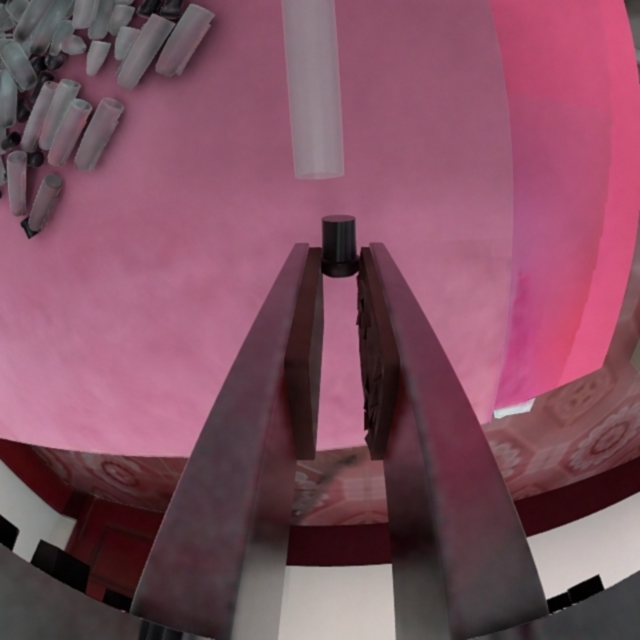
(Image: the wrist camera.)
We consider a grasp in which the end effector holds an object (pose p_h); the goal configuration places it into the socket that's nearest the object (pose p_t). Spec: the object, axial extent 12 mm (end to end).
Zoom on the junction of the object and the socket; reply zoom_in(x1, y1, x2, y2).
zoom_in(270, 150, 410, 290)
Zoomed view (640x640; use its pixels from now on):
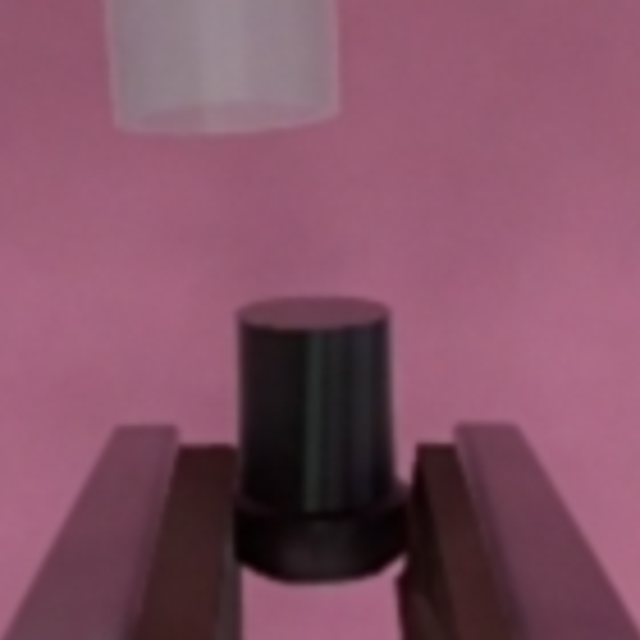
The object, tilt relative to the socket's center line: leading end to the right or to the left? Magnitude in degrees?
1 degree right
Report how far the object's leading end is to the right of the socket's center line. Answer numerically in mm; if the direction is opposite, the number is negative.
3.3
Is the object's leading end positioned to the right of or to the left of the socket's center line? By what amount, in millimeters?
3.3 mm right
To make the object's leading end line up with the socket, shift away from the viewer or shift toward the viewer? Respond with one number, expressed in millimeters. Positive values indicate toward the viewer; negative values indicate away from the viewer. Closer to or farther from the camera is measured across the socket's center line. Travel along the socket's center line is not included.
0.1
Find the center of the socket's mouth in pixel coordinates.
(226, 115)
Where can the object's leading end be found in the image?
(312, 311)
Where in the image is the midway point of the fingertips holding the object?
(317, 624)
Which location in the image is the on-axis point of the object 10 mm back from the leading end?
(318, 520)
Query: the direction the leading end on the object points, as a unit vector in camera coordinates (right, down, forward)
[-0.05, -0.87, -0.50]
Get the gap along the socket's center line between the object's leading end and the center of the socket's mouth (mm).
9.1
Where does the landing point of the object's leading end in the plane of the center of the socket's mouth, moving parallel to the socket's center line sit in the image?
(303, 111)
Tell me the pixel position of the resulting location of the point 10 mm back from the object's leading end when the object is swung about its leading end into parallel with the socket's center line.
(320, 514)
